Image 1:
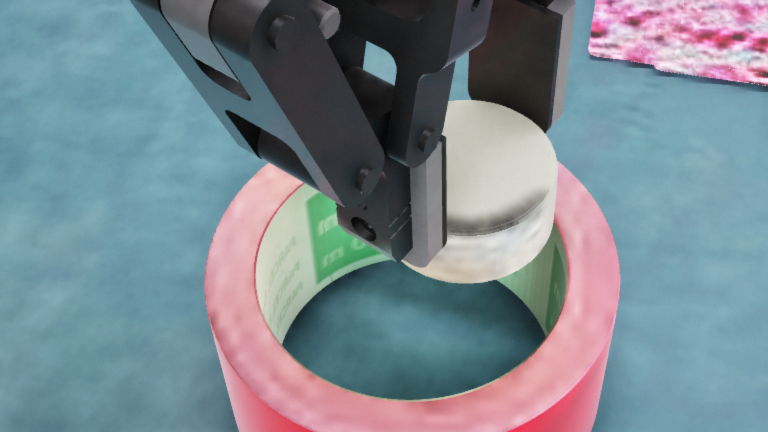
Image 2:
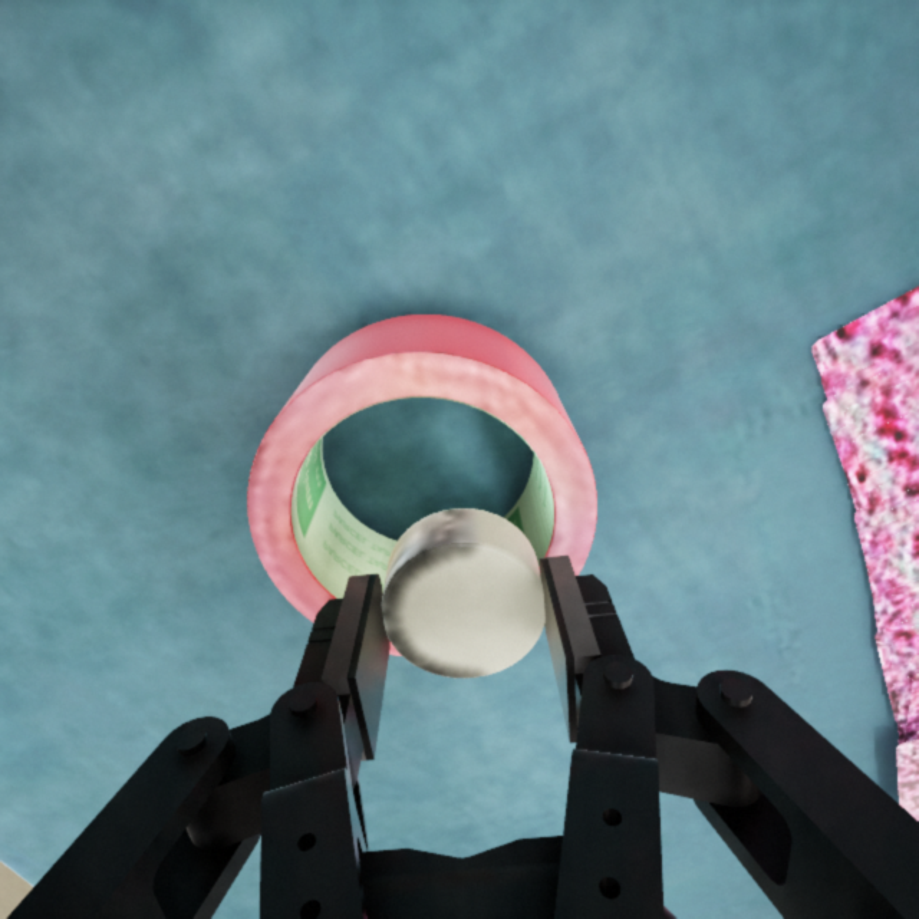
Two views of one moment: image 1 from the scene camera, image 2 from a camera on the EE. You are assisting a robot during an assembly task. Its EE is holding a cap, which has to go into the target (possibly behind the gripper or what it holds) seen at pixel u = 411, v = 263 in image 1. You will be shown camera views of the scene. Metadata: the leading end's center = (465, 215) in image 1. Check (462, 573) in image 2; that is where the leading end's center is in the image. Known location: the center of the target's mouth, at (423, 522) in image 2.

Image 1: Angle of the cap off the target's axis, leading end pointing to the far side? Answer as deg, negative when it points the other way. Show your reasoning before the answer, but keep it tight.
If it were straight, the cap would be seen about 39° from end-on
It's seen about 39° from end-on
Its rear end leans 39 - 39 = 0°
Final answer: 0

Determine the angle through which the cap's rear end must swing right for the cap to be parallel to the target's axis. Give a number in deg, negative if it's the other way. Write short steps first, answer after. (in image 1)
Leading end at (465, 215)
10 mm back along its center line: (465, 187)
If it were straight, that would be at (466, 187)
The difference has a component of 0.6 px left
At about 4.43 px/mm, that's 0.6 / 4.43 = 0.1 mm
Its rear end leans asin(0.1 / 10) = 1° that way, so its leading end points right
Final answer: 1

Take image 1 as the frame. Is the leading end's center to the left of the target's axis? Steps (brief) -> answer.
Leading end at (465, 215), target at (411, 263)
Gap along the axis ≈ 14.5 mm
Pushed straight in, it lands at (464, 252)
Its miss has a component of 53.6 px right
Scale that way ≈ 4.15 px/mm
Offset = 53.6 / 4.15 = 12.9 mm
Final answer: no

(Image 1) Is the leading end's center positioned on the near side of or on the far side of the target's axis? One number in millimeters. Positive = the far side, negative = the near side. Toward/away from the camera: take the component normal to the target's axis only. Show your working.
Image 1: leading end at (465, 215), target at (411, 263)
Image 2: leading end at (462, 573), target at (423, 522)
Let g be the gap along the axis, d the offset away from image 1's camera, and s the offset to the right in image 1
s ≈ 12.9 mm
In image 1 it looks 10.8 mm out along the axis: 0.6 g + 0.8 d - 0.03 s = 10.8
In image 2 it looks 12.8 mm out along the axis: 0.5 g - 0.64 d + 0.59 s = 12.8
Solving: g = 14.4 mm, d = 3.2 mm
Final answer: 3.2
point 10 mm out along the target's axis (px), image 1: (410, 237)
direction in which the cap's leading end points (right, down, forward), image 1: [0.05, 0.63, 0.77]
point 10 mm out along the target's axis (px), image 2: (421, 541)
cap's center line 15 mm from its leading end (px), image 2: (463, 607)
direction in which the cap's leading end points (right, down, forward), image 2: [-0.01, -0.39, 0.92]
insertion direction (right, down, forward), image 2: [-0.01, -0.41, 0.91]
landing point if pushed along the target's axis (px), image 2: (461, 544)

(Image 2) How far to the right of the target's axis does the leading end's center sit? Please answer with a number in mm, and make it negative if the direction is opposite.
11.2
